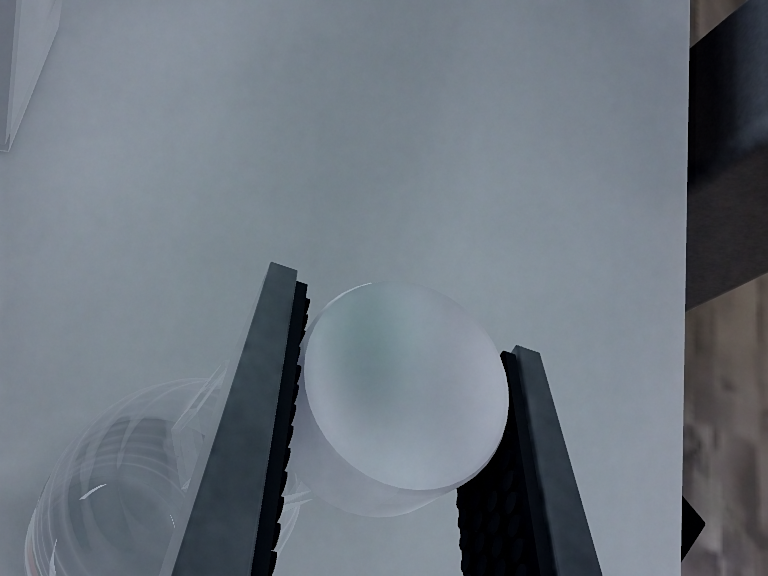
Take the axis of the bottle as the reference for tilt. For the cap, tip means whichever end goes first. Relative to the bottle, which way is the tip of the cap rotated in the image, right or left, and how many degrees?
Right, 4 degrees

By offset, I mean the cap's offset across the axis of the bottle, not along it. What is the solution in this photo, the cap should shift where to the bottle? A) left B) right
A

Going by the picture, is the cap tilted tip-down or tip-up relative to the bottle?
tip-down

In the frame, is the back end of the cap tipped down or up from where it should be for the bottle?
up

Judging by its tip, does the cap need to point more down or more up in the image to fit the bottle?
up
